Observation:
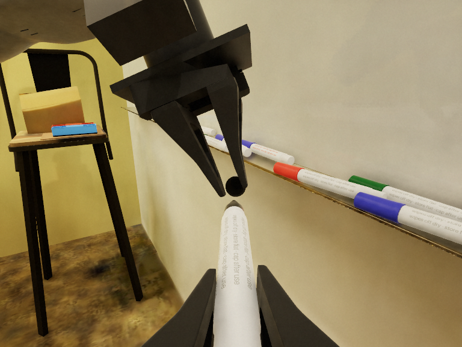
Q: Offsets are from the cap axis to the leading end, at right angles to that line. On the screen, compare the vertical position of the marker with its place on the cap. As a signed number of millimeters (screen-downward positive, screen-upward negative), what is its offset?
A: +7 mm
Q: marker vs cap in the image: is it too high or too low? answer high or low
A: low
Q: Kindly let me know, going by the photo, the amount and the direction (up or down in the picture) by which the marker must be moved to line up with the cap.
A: Up, 7 mm
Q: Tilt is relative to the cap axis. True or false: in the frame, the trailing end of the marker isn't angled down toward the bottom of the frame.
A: False
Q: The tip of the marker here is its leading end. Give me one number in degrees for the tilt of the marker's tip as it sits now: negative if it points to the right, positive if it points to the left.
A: +4°
